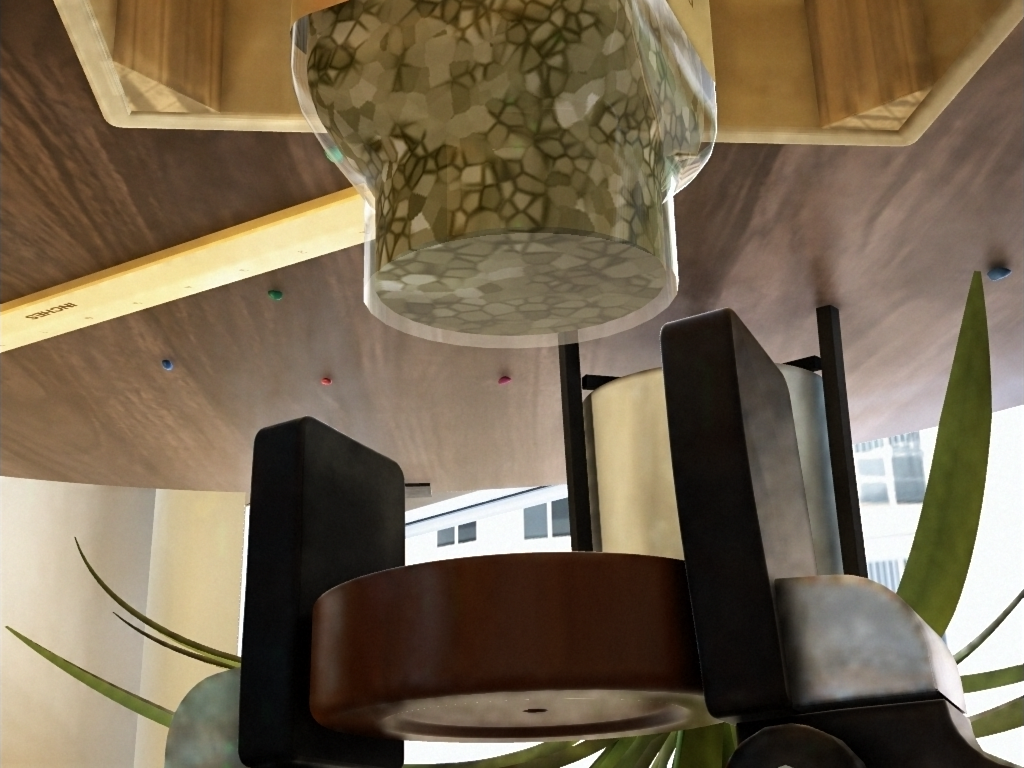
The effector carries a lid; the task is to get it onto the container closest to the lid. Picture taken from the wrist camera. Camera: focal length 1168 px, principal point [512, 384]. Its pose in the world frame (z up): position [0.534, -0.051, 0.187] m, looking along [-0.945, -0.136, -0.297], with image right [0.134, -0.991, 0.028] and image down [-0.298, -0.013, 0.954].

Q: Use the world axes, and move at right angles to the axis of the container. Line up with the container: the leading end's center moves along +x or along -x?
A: -x
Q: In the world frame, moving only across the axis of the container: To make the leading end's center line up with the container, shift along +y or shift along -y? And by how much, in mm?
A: 0.4 mm -y
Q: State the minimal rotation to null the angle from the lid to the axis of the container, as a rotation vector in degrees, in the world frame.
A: [1, -6, 0]
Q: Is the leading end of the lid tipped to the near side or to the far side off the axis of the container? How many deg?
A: 6° to the far side
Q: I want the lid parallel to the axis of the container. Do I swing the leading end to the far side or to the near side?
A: near side
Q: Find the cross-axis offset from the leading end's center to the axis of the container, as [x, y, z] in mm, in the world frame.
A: [-4.0, -0.4, 0.0]
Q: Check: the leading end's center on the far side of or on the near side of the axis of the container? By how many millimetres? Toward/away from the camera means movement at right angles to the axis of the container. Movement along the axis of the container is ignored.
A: 4.0 mm to the near side
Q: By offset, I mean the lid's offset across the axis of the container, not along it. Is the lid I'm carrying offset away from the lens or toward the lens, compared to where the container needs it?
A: It's offset toward the lens.
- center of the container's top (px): [520, 298]
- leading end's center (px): [531, 604]
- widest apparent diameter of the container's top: 312 px
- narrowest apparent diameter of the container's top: 116 px
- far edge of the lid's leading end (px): [533, 644]
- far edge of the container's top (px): [522, 350]
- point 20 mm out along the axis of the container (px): [525, 466]
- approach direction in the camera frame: [-0.03, -0.95, 0.30]
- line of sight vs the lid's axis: 78°
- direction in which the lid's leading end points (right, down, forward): [-0.02, -0.92, 0.39]
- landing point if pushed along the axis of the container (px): [521, 285]
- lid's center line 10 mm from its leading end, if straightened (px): [535, 703]
